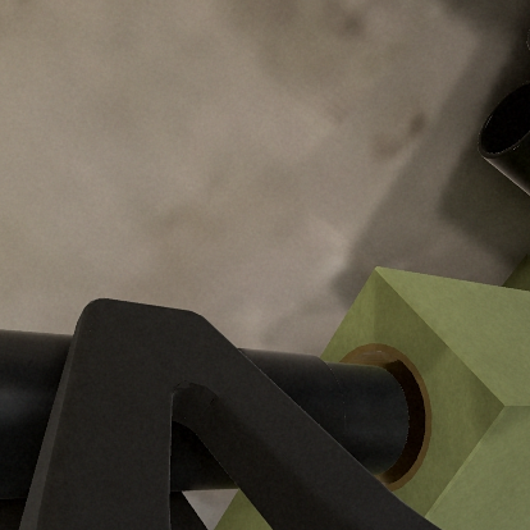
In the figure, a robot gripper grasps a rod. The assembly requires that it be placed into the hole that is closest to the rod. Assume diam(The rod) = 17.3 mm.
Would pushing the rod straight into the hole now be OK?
Not yet. Swing the rod's back end 4° to the near side, pivoting on its leading end. Shift the rod 6.5 mm to the far side. Then slide it straight in.
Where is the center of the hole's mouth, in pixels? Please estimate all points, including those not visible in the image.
(373, 417)
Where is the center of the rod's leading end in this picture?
(370, 419)
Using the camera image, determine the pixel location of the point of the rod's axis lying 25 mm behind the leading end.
(224, 417)
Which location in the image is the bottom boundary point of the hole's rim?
(375, 486)
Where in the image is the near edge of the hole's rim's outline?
(425, 416)
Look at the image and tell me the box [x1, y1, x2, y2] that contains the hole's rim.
[326, 351, 425, 485]
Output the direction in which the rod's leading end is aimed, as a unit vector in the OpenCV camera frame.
[0.77, 0.14, 0.62]
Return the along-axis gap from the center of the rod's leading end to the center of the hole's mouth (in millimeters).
7.8
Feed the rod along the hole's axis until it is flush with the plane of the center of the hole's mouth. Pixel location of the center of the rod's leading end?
(406, 419)
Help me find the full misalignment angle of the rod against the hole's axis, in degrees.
5
